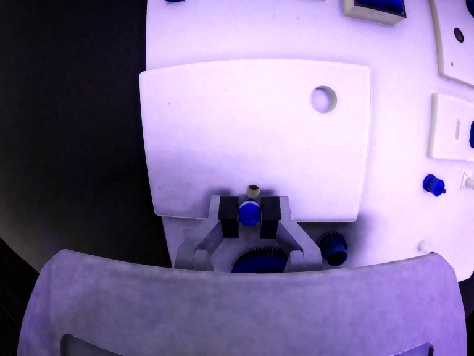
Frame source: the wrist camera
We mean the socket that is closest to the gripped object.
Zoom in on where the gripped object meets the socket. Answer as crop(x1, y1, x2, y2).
crop(200, 160, 300, 260)
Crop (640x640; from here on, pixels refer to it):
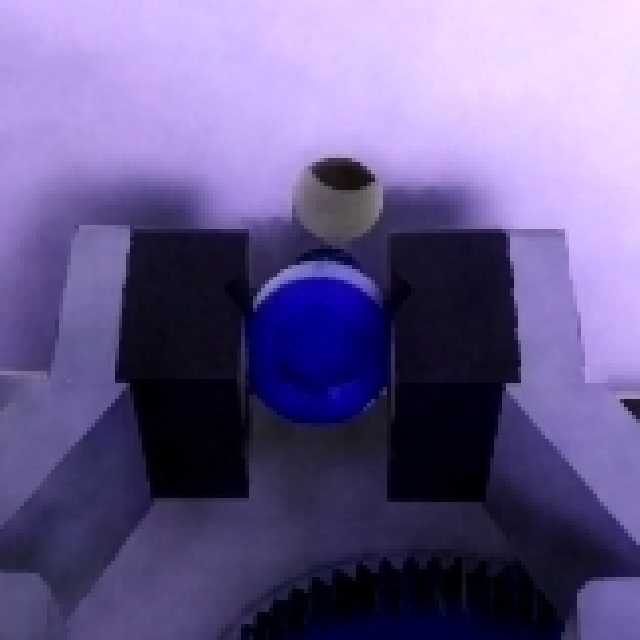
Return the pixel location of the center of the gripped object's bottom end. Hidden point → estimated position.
(327, 286)
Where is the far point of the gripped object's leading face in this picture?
(320, 325)
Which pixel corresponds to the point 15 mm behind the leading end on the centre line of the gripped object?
(323, 316)
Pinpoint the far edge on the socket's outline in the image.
(330, 240)
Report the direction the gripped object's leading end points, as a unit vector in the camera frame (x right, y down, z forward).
[0.08, -0.07, 0.99]
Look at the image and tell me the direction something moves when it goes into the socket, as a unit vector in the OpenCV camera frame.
[0.13, -0.32, 0.94]
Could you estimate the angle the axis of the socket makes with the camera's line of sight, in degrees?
22.4
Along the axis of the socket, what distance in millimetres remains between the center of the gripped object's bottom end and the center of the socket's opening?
2.1 mm
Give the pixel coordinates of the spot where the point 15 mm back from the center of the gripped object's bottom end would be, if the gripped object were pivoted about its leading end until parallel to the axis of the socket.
(314, 355)
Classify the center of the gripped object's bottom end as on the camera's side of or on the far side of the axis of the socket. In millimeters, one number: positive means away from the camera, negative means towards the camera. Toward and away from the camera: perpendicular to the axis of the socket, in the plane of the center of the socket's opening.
8.8
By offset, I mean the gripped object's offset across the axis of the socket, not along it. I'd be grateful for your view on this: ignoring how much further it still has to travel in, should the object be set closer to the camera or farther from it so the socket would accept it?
closer
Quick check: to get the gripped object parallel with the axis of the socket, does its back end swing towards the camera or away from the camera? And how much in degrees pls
15.2° away
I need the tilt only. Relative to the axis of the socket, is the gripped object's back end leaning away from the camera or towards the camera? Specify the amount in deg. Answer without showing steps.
15.2° towards
